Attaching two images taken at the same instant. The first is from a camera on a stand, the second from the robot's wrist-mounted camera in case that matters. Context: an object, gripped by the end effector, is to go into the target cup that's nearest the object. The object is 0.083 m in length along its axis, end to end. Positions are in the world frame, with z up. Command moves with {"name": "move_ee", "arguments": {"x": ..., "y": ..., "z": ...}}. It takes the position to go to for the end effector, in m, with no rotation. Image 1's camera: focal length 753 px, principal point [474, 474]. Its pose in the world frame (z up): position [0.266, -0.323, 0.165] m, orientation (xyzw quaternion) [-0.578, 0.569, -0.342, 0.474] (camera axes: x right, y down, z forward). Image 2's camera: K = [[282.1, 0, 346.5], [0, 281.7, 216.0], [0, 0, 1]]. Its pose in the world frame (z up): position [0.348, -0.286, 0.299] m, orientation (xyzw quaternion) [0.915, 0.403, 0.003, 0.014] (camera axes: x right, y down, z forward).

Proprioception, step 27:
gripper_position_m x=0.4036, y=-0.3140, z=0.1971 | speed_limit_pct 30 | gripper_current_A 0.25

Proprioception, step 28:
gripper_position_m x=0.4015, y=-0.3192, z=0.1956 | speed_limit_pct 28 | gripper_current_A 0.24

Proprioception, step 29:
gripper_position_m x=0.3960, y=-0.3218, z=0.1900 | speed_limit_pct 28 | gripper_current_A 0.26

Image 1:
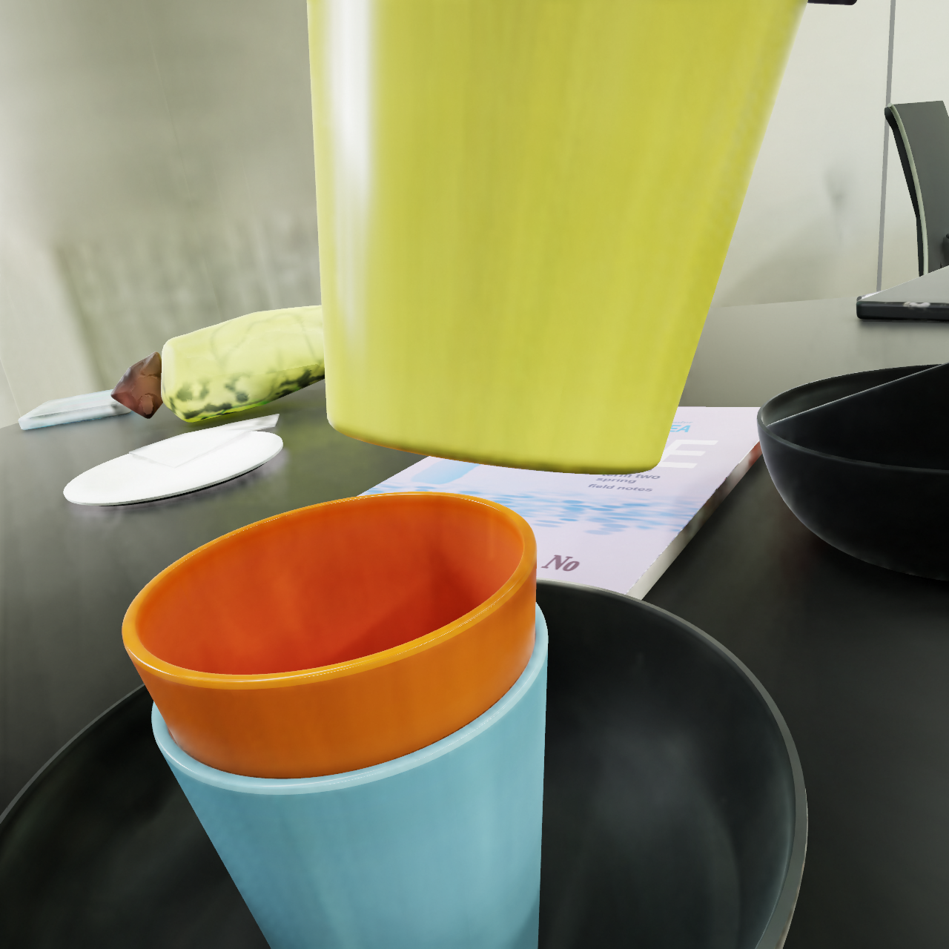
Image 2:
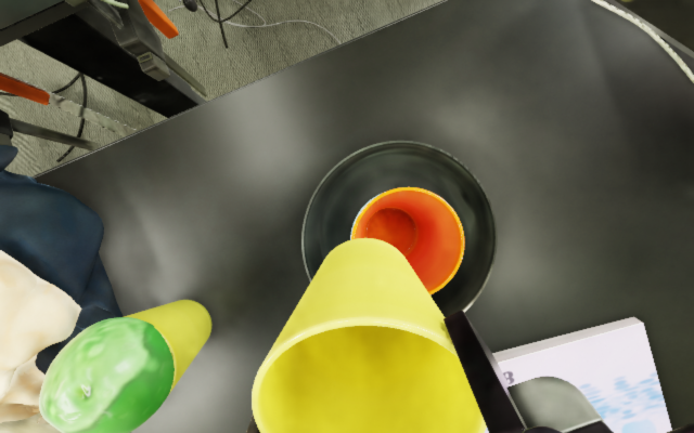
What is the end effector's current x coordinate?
0.3960
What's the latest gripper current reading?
0.26 A
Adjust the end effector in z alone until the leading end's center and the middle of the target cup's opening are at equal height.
{"name": "move_ee", "arguments": {"x": 0.3960, "y": -0.3218, "z": 0.1674}}
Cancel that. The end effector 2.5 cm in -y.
{"name": "move_ee", "arguments": {"x": 0.3960, "y": -0.3468, "z": 0.1900}}
